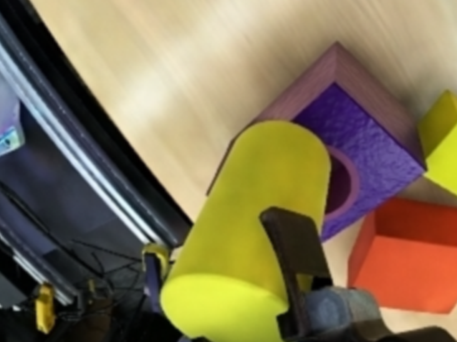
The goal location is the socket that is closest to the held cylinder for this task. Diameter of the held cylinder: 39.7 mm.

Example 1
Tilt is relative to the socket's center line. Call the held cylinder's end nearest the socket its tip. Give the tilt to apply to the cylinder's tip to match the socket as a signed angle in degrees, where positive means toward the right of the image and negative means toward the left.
-1.9°
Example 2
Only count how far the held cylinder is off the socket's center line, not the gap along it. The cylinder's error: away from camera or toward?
Toward the camera.
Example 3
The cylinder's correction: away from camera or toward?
Away from the camera.
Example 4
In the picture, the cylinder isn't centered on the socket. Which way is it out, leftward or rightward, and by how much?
Leftward, 13.2 mm
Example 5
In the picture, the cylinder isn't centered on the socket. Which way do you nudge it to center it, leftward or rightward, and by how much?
Rightward, 13.2 mm
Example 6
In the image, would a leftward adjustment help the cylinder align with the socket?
No
